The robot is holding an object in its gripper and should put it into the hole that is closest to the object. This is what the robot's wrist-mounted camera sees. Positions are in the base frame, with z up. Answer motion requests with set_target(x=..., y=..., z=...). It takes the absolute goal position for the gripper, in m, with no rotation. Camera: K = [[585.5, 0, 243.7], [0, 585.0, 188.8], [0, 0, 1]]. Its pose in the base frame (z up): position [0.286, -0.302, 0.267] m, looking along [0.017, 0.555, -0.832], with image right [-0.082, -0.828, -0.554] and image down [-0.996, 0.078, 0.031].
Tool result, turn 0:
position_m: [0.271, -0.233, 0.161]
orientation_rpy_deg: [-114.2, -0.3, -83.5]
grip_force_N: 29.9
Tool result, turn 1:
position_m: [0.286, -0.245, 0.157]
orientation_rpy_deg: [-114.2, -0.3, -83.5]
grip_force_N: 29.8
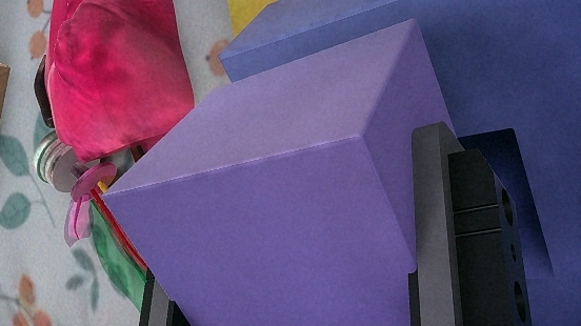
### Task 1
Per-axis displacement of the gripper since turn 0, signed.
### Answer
[0.015, -0.012, -0.004]
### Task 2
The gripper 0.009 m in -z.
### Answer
set_target(x=0.286, y=-0.245, z=0.148)
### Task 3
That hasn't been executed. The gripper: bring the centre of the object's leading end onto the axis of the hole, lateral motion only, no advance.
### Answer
set_target(x=0.252, y=-0.254, z=0.133)
